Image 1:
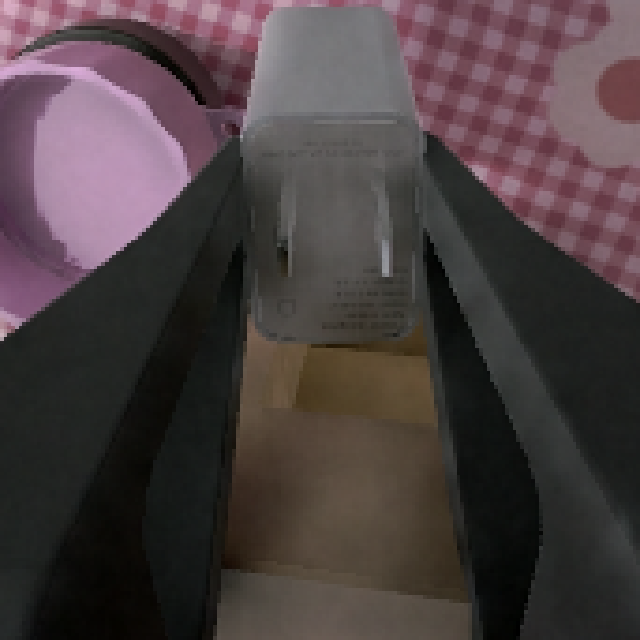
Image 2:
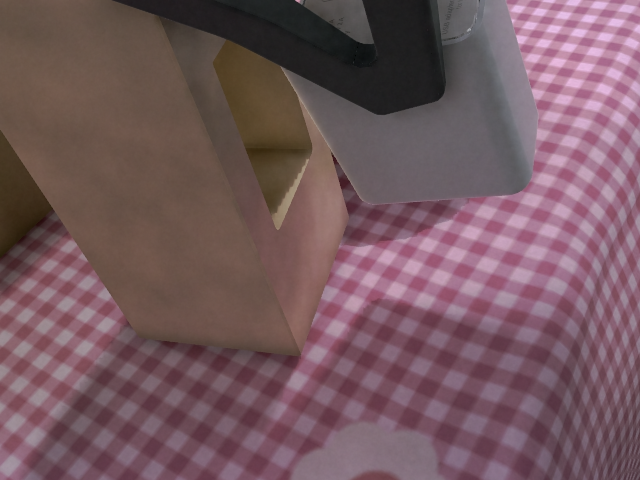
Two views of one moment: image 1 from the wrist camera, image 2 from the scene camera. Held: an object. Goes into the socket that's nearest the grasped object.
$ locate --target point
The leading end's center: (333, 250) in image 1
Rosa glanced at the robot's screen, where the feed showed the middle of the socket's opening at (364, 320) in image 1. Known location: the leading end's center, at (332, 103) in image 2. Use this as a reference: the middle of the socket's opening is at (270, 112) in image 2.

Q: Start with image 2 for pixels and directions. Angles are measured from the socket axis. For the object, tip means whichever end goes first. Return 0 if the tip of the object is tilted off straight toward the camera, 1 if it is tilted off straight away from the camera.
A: 1

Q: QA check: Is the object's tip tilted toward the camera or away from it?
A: The tip is tilted 6.0° away from the camera.

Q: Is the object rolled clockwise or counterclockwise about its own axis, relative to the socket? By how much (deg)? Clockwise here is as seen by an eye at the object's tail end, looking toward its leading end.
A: 8.1° counterclockwise

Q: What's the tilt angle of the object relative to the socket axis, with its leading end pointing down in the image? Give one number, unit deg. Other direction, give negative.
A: +6.9

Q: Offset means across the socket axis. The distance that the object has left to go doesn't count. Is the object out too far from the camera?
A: Yes
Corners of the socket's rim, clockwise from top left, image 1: (306, 248), (442, 258), (450, 426), (258, 405)
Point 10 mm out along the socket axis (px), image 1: (365, 270)
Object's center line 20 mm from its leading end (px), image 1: (331, 155)
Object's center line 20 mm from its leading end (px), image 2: (417, 91)
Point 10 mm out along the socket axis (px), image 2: (313, 112)
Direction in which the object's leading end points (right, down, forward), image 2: [-0.89, 0.04, 0.46]
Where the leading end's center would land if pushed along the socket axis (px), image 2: (281, 103)
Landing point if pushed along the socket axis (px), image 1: (333, 310)
